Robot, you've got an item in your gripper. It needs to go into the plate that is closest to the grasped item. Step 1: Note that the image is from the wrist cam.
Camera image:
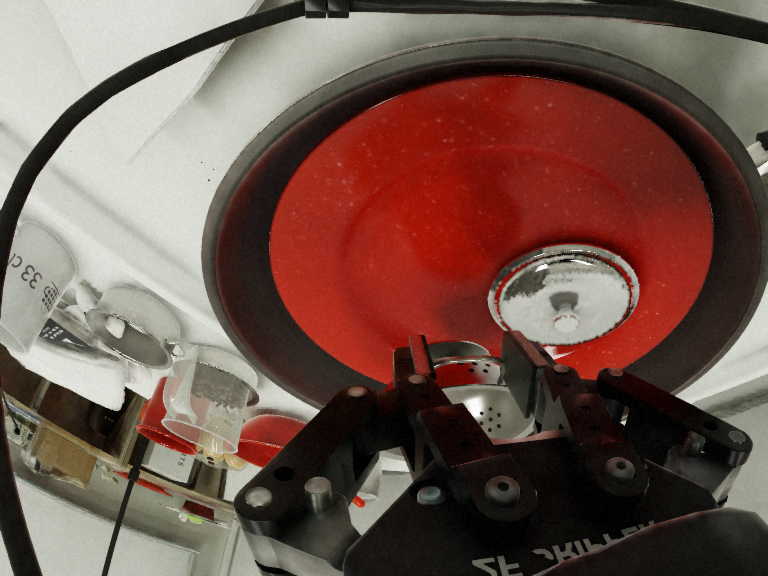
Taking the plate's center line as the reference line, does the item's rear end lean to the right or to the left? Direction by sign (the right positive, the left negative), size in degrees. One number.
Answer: +9.4
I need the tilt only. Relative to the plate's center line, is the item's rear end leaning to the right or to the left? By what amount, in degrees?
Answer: right, 9.4°
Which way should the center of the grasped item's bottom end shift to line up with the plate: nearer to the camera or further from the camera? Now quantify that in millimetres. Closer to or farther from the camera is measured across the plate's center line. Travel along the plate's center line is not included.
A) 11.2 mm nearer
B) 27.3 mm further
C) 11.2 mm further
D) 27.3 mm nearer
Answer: D
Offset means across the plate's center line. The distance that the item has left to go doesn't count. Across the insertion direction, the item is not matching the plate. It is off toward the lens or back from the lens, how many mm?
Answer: Back from the lens, 27.3 mm.
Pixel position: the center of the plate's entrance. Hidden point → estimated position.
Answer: (496, 303)
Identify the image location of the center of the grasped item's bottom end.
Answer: (444, 368)
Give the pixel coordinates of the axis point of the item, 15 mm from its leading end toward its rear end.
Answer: (447, 390)
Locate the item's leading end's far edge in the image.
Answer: (446, 391)
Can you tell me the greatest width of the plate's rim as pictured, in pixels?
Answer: 432 px
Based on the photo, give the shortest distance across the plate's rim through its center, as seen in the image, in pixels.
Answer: 311 px
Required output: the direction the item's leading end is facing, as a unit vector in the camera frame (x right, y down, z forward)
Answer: [-0.02, -0.72, 0.69]
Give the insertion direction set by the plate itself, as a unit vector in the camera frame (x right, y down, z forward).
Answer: [0.13, -0.76, 0.64]
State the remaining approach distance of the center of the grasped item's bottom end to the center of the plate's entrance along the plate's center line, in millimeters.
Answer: 26.7 mm
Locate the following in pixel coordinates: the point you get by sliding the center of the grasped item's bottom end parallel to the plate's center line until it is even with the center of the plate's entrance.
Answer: (446, 330)
